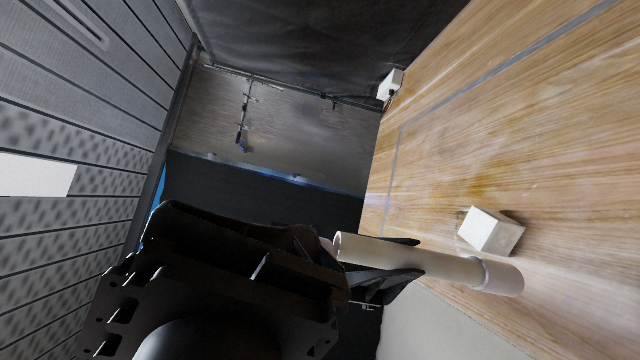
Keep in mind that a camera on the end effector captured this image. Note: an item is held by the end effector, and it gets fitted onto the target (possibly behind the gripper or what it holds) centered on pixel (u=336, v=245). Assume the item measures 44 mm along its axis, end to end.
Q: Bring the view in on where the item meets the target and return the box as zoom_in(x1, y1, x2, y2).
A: zoom_in(260, 200, 370, 310)
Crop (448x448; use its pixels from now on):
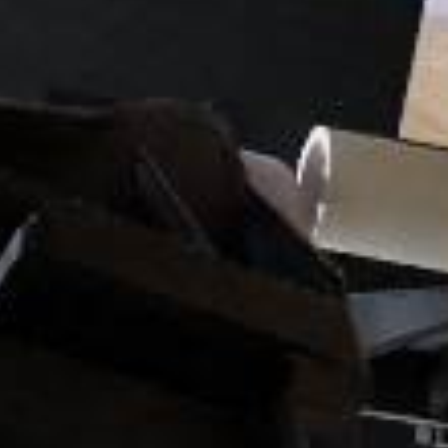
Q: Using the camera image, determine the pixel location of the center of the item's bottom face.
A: (259, 233)
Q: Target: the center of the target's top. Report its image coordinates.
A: (310, 183)
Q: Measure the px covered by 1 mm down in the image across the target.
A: 4.5
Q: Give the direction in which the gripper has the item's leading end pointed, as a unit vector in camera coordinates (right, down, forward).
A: [0.78, 0.34, 0.52]
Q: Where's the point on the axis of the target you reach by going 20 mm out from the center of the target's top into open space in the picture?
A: (227, 167)
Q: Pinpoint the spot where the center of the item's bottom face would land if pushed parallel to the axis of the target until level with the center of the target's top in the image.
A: (302, 241)
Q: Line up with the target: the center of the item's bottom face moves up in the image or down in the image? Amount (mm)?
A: up, 12.9 mm
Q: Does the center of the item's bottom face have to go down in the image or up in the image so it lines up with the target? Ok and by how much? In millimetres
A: up, 12.9 mm
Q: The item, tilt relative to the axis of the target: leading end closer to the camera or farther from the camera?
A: farther
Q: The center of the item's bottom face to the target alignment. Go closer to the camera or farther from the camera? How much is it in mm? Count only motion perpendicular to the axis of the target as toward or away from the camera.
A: Unclear from this view: somewhere between 3.0 mm closer and 12.0 mm farther. I'd look again from closer, or from another side.
